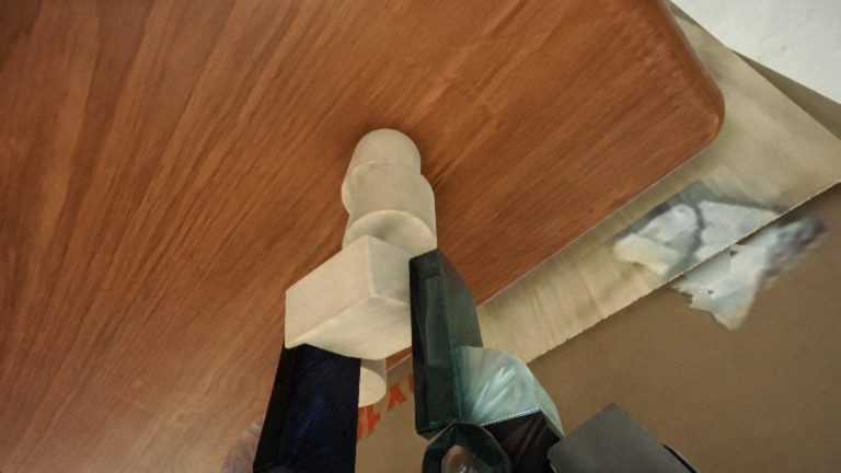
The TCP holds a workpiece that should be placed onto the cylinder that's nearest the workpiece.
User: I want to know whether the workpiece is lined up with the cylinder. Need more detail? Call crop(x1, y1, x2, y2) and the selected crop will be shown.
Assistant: crop(170, 80, 490, 400)
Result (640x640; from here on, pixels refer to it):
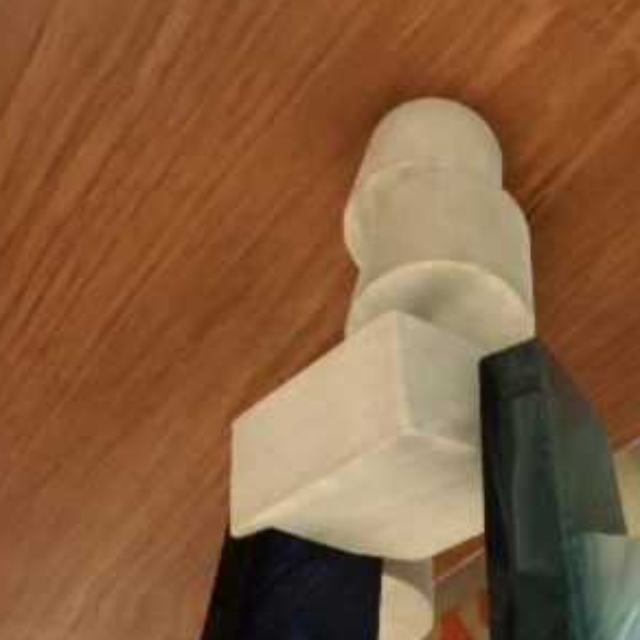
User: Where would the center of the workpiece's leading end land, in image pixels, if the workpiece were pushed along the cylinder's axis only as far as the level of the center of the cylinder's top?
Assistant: (416, 312)
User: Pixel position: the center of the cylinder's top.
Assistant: (440, 344)
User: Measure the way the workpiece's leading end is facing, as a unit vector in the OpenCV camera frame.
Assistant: [-0.17, -0.82, 0.54]
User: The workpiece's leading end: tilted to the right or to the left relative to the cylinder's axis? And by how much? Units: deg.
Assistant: 13.4 deg left
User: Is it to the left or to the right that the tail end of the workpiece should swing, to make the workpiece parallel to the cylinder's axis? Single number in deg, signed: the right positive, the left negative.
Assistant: -13.4
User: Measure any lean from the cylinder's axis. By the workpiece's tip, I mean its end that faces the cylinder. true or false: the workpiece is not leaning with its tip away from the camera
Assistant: true
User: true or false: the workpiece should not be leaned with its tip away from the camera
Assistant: false
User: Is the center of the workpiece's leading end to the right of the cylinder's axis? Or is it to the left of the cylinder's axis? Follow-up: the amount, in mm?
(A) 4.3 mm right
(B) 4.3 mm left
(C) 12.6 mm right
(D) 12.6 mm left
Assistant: B
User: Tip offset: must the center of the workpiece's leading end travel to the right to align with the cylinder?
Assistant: Yes
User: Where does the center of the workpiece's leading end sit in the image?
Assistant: (400, 398)
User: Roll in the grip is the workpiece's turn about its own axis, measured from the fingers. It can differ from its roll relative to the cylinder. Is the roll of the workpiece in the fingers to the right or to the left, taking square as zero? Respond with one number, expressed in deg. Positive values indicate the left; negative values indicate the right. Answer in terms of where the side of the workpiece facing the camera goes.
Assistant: +15.5
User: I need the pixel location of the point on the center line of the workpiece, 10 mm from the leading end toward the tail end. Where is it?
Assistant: (408, 473)
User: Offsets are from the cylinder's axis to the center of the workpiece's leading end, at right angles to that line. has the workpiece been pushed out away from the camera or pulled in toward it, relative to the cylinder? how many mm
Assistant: pulled in toward the camera, 5.4 mm
